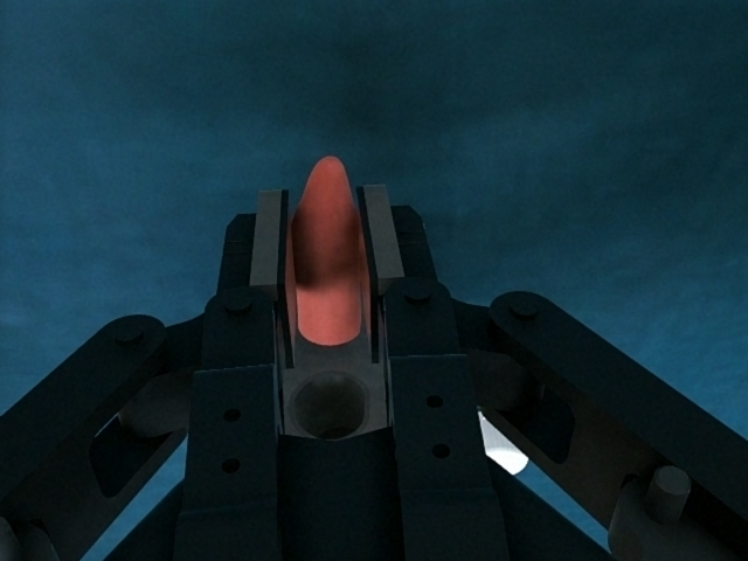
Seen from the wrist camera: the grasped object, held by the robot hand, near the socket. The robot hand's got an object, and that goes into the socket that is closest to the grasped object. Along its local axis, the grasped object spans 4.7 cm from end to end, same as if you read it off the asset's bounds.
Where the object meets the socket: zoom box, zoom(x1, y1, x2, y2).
zoom(100, 90, 550, 540)
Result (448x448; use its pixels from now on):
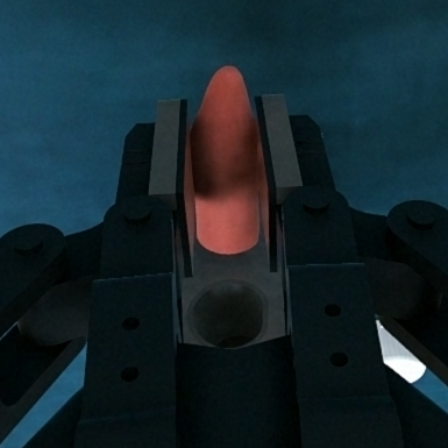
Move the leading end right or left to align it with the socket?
Left
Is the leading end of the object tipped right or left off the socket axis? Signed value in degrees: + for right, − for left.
-6
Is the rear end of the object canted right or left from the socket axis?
Right
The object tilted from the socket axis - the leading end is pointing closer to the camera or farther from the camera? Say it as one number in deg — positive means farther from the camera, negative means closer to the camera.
-12
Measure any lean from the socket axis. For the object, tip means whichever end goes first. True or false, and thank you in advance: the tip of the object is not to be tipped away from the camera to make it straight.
False
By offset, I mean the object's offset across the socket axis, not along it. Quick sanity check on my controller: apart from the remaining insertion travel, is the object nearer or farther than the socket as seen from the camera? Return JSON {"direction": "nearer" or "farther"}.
{"direction": "farther"}
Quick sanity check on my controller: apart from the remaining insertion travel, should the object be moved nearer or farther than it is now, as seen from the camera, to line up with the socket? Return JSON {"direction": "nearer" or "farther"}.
{"direction": "nearer"}
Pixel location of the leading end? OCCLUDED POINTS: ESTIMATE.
[228, 232]
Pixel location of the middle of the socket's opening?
[228, 315]
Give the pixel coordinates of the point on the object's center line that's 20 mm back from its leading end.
[226, 167]
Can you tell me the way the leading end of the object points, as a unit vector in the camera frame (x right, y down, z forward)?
[-0.01, 0.79, 0.61]
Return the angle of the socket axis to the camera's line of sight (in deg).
31
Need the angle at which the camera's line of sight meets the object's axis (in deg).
49
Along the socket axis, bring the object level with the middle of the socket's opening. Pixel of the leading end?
[236, 275]
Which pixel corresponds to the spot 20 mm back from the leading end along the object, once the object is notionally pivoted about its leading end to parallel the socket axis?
[220, 181]
